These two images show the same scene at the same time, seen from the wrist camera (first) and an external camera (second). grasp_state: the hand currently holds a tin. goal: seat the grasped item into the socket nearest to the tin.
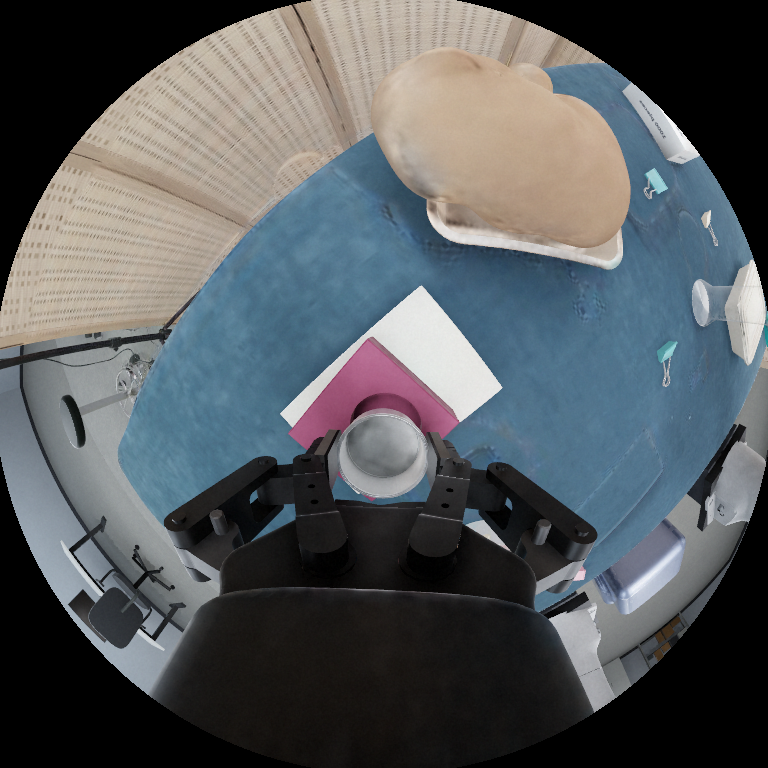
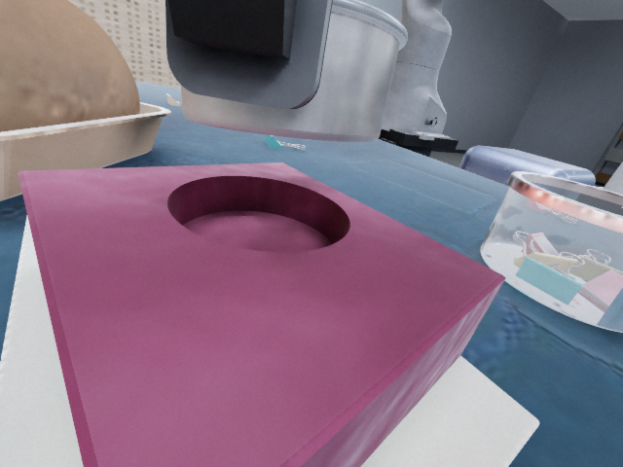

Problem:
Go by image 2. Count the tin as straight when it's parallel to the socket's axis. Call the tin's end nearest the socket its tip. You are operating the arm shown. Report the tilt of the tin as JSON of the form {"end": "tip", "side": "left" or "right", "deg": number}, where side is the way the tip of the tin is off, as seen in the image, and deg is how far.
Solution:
{"end": "tip", "side": "right", "deg": 4}

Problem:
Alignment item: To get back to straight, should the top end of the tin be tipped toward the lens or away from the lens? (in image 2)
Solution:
The top end should be tipped 5° toward the lens.

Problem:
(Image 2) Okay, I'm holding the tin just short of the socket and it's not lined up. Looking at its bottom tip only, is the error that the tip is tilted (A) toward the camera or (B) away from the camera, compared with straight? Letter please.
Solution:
A

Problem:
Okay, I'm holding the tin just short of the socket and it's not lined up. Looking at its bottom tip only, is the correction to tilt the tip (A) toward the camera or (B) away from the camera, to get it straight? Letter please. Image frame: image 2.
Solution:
B

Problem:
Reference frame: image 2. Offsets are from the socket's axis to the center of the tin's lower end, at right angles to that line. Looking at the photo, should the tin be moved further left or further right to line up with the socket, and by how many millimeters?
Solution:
Further left, 2.5 mm

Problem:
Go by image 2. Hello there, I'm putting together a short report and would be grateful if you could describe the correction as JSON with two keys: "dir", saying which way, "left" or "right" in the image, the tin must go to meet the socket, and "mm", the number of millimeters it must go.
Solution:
{"dir": "left", "mm": 2.5}
